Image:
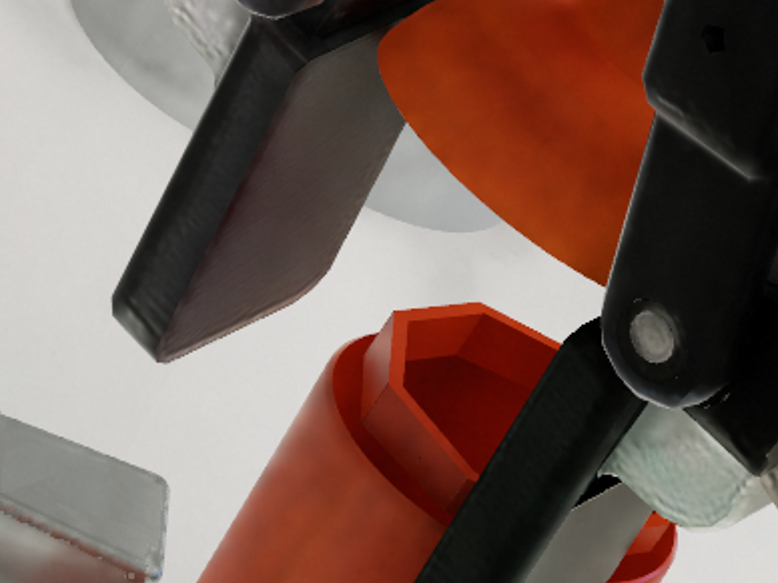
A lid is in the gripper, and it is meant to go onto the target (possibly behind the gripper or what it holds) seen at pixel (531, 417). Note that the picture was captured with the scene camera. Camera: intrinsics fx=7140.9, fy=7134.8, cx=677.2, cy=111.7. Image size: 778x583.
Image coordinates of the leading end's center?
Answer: (547,176)

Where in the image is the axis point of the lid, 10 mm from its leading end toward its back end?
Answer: (621,86)

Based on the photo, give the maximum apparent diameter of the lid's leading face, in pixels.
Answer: 430 px

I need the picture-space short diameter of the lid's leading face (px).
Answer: 137 px

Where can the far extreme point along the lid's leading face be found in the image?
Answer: (585,120)

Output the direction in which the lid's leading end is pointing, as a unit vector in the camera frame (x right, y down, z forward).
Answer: [-0.61, 0.73, 0.30]

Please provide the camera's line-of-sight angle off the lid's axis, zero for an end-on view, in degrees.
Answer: 71°

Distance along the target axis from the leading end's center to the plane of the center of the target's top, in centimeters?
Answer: 2.69 cm

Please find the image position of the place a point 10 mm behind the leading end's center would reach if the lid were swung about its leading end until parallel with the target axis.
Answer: (609,86)

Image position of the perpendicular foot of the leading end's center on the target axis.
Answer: (693,187)

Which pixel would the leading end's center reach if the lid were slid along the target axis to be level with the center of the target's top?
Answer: (384,410)

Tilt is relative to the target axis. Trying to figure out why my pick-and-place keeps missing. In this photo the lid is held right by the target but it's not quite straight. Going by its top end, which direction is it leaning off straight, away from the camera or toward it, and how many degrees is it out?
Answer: Away from the camera, 9°

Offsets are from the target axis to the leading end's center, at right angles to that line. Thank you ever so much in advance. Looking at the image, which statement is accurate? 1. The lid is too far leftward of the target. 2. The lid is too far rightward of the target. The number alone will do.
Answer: 1

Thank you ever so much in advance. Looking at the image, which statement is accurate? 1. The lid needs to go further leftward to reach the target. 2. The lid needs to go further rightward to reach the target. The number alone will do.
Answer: 2

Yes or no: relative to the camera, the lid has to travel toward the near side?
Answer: No

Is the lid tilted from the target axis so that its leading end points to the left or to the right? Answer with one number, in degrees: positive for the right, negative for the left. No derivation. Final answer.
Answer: -5
